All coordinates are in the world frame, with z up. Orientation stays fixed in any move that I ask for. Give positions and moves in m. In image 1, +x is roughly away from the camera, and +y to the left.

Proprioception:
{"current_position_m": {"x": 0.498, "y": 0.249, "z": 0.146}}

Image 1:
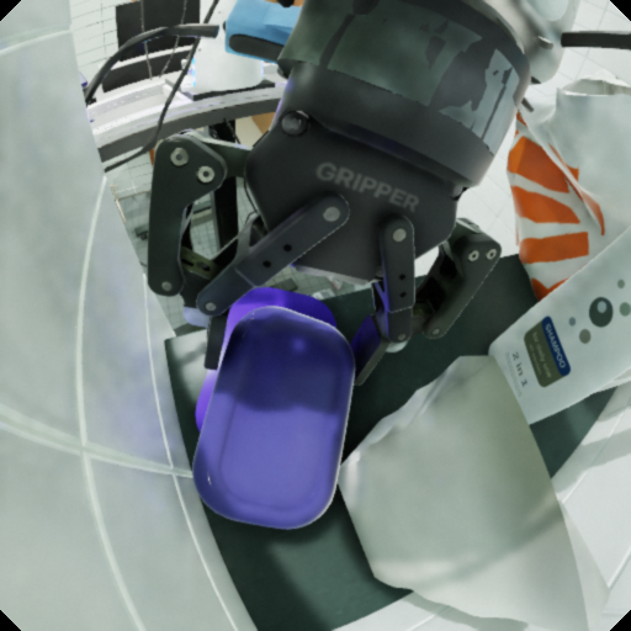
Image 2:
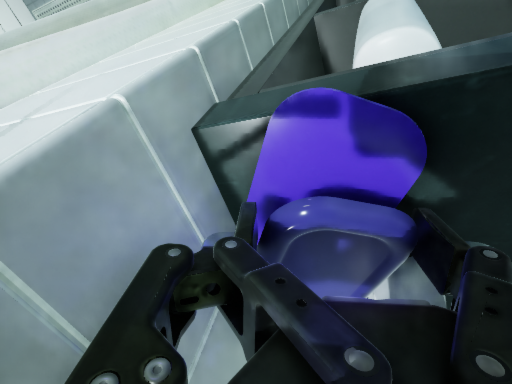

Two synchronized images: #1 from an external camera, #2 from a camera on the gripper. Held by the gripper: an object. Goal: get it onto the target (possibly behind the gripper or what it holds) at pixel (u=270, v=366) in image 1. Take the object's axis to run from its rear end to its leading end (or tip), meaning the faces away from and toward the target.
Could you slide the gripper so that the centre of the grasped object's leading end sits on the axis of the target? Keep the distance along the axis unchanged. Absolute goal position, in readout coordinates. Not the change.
{"x": 0.529, "y": 0.261, "z": 0.146}
